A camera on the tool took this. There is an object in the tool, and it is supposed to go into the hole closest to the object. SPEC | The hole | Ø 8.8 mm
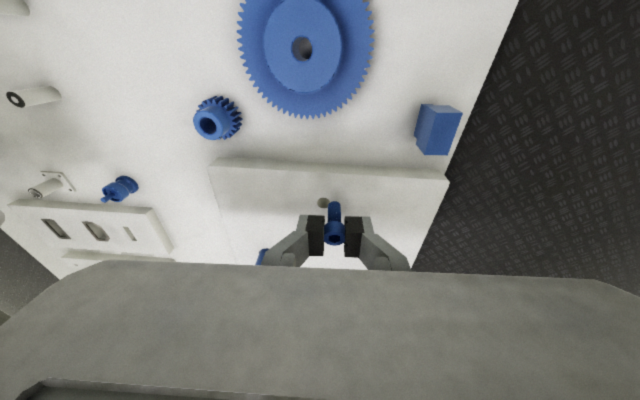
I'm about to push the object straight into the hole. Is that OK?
No. Tilt the object's back end 5° toward the viewer, pivoting on its leading end. Shift the object 7.1 mm to the left and 2.3 mm away from the viewer. Then slide it straight in.
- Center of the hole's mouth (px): [323, 203]
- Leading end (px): [334, 205]
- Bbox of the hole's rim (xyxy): [317, 197, 330, 208]
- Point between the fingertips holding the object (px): [334, 223]
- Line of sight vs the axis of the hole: 37°
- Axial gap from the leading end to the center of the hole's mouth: 4.8 mm
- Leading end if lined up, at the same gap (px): [323, 207]
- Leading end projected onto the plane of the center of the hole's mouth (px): [334, 201]
